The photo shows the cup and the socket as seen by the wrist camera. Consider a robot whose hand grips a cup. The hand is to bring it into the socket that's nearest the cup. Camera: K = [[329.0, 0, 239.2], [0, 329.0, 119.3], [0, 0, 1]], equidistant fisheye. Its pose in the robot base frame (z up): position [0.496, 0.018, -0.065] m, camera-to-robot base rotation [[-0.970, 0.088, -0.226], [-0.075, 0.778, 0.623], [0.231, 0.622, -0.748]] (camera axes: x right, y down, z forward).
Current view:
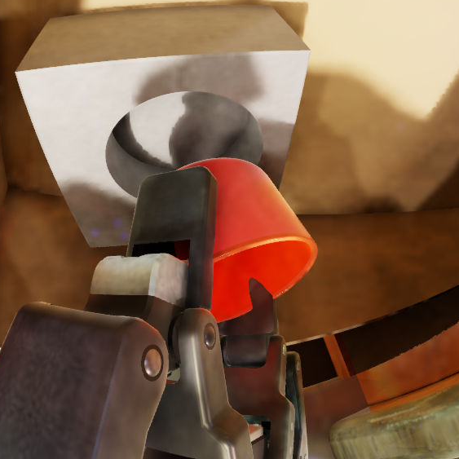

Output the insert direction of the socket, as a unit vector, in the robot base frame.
[0.00, 0.00, -1.00]
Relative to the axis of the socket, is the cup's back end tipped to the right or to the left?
right
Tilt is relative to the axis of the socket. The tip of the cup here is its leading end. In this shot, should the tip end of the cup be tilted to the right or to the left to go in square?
It should be tilted to the right.
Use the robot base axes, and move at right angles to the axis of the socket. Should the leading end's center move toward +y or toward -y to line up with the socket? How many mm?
-y, 15.5 mm
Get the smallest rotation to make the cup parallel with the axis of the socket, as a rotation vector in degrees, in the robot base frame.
[-2, 9, 0]
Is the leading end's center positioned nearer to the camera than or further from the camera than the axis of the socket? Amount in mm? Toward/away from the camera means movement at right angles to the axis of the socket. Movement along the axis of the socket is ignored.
further, 15.8 mm
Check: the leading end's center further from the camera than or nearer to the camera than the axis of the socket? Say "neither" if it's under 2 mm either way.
further
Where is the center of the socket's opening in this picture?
[185, 158]
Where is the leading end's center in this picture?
[202, 205]
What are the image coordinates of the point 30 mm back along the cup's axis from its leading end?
[234, 276]
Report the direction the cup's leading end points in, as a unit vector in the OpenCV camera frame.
[-0.39, -0.57, 0.72]
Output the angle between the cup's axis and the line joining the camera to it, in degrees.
54°
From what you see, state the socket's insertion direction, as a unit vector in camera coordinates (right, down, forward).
[-0.23, -0.62, 0.75]
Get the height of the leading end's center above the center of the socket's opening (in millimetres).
9.6 mm
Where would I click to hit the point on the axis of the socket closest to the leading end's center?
[189, 179]
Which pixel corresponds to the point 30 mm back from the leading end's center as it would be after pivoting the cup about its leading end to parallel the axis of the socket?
[218, 281]
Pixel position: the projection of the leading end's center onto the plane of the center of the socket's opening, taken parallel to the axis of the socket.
[198, 185]
